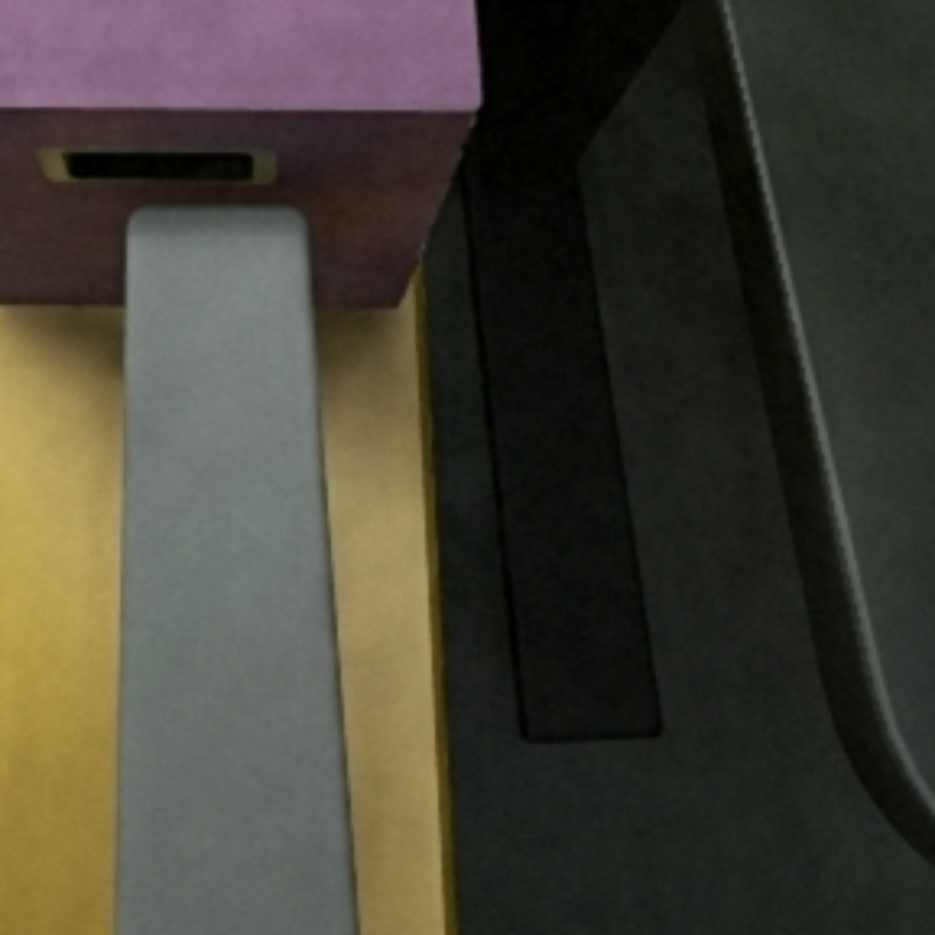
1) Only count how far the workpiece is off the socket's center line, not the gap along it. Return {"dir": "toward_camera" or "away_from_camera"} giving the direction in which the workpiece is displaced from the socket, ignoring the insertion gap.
{"dir": "away_from_camera"}
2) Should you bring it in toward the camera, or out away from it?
In toward the camera
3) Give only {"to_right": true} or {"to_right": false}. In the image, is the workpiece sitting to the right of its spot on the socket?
{"to_right": true}
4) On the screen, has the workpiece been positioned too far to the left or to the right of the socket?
It has been positioned too far to the right.
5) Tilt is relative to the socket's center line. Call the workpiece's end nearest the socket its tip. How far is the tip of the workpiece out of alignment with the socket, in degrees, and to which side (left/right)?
2 degrees, left
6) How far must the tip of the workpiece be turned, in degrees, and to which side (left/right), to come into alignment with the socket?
2 degrees, right
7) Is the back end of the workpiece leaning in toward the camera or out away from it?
toward
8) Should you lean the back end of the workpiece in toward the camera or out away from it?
away
